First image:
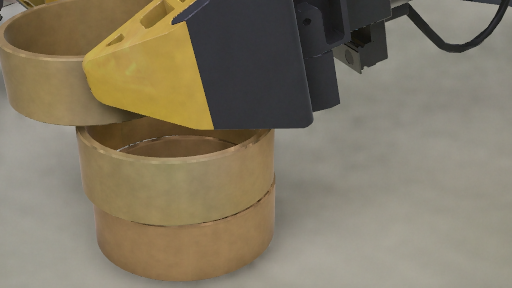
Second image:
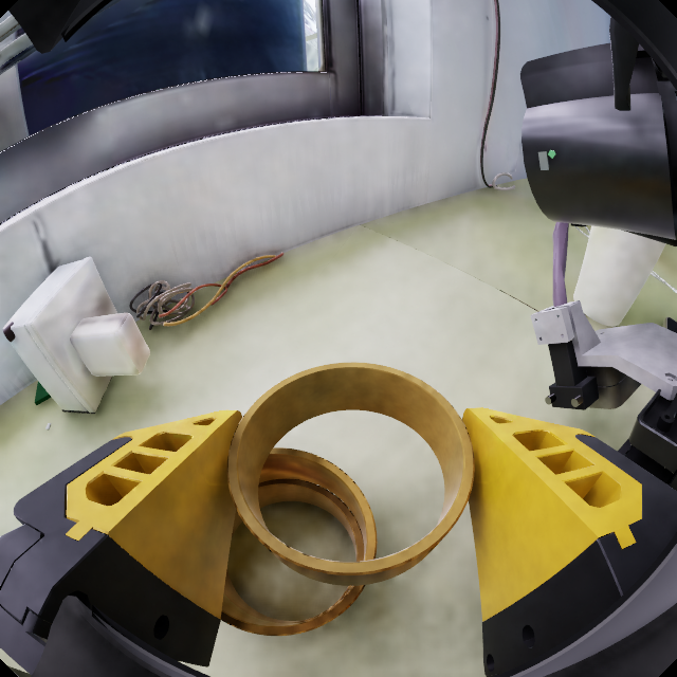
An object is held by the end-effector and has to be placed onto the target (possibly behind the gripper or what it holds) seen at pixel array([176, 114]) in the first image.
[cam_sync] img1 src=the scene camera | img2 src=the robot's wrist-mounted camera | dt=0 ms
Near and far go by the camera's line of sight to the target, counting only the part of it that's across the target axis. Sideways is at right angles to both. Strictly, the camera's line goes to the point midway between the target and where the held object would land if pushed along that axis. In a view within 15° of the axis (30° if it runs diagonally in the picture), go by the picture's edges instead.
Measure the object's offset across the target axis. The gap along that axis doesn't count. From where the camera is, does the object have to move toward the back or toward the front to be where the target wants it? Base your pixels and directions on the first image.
front

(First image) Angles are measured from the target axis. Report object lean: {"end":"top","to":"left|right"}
{"end":"top","to":"left"}

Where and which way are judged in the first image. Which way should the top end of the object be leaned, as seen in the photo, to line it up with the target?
Right

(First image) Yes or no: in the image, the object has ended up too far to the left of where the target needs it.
Yes

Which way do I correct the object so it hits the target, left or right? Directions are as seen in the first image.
right

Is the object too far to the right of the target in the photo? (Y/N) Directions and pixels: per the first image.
N
